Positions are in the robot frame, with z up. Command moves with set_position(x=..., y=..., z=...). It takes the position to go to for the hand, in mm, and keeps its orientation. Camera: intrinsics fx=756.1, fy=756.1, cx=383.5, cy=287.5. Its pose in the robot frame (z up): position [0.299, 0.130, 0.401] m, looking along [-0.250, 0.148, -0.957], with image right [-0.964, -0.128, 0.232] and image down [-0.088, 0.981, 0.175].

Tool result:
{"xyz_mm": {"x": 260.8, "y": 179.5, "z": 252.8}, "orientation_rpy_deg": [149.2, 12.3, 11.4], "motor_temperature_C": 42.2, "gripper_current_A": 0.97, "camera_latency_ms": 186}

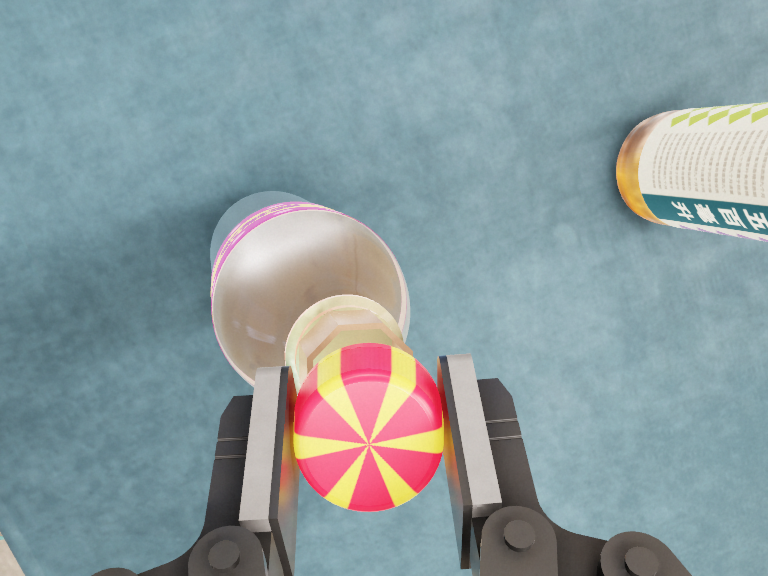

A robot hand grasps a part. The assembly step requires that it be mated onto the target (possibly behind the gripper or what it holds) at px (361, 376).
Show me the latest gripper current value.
0.97 A
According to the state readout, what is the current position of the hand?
{"x": 260.8, "y": 179.5, "z": 252.8}
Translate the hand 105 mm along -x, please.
set_position(x=155.8, y=179.5, z=252.8)
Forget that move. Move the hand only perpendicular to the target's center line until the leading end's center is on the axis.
set_position(x=261.5, y=173.7, z=252.8)
